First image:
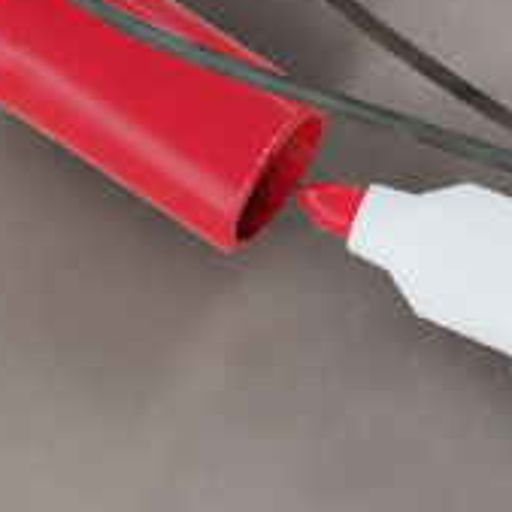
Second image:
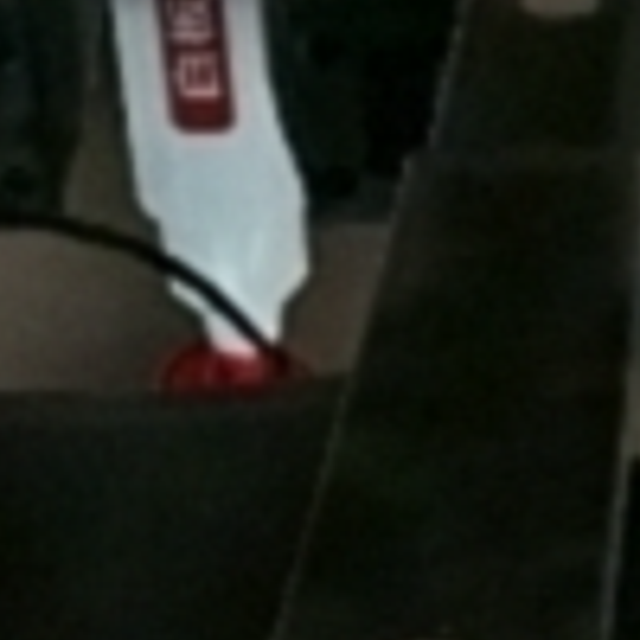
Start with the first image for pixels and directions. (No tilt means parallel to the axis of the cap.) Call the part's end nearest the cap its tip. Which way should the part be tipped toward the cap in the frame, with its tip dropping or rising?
rising
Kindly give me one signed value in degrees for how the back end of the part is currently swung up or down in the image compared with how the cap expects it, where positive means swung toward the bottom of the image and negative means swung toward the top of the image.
-12°
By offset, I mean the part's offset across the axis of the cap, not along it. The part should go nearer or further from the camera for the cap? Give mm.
Further, 1.8 mm.
